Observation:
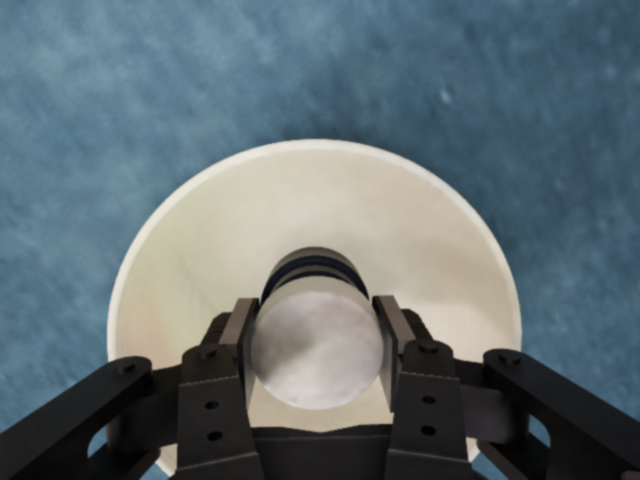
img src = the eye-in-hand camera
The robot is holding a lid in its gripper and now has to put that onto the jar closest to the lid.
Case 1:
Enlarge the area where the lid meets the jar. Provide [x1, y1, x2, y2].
[230, 220, 410, 400]
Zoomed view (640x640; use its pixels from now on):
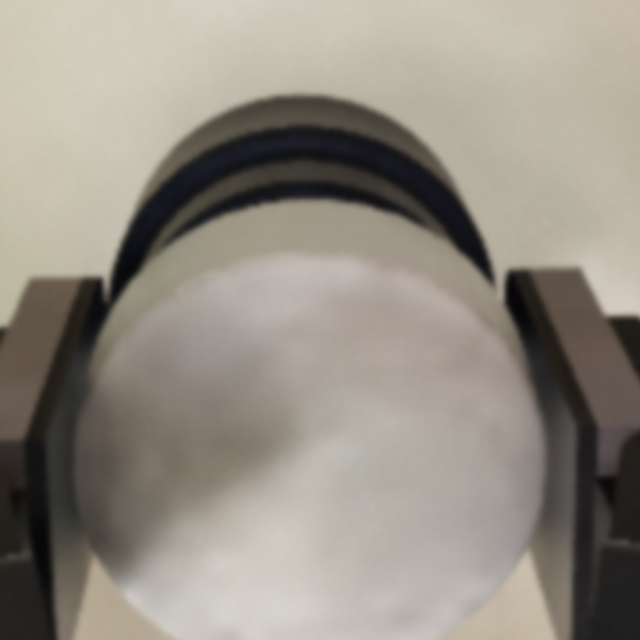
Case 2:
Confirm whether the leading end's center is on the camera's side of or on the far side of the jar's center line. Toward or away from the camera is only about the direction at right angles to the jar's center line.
far side
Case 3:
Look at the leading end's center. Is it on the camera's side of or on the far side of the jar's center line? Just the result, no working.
far side
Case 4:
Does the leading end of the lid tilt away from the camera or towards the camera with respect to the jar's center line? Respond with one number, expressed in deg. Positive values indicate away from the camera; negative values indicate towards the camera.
-7
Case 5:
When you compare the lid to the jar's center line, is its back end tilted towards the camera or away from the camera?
away
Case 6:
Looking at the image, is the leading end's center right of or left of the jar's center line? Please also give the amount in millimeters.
0 mm
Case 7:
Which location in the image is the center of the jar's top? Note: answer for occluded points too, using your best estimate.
(304, 363)
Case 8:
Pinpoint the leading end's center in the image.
(309, 402)
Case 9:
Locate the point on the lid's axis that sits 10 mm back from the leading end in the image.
(311, 460)
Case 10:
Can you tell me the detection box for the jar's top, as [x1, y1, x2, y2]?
[123, 190, 483, 530]
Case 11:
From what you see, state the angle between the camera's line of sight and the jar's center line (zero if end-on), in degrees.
20°
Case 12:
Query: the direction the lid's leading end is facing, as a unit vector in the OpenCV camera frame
[-0.03, -0.29, 0.96]
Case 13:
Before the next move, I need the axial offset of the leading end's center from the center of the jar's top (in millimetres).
6 mm
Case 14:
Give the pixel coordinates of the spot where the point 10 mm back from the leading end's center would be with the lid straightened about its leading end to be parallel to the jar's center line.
(311, 447)
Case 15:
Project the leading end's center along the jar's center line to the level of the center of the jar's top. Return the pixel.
(307, 379)
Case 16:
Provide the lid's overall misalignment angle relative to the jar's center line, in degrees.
7°
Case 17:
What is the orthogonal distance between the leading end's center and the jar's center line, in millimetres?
2 mm
